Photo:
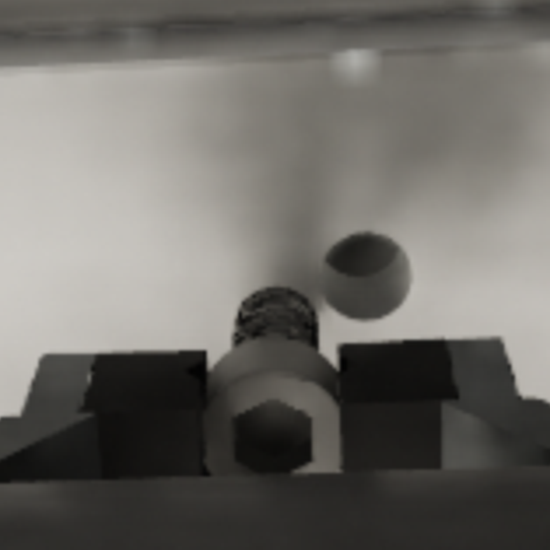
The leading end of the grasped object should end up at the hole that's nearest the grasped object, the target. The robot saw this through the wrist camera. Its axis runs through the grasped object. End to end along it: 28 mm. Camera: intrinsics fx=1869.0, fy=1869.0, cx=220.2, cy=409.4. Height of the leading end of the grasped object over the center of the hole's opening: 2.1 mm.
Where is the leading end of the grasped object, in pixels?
(275, 324)
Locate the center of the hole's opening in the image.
(366, 277)
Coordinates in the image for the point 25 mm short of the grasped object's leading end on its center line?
(273, 424)
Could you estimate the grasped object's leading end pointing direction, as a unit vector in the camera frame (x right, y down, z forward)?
[0.04, -0.39, 0.92]
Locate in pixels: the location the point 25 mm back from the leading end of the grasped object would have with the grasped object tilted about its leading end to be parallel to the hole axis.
(277, 422)
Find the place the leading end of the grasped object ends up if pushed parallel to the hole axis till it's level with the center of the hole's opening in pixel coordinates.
(275, 317)
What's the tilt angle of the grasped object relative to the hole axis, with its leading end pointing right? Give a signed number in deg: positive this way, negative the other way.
+1.0
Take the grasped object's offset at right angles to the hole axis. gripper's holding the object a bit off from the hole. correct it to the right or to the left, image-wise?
to the right
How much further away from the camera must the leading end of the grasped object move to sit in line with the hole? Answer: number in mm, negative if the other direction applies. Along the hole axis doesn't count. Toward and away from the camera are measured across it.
-3
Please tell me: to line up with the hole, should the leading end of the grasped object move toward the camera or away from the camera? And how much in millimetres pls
Toward, 3 mm
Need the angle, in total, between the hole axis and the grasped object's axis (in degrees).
1.1°
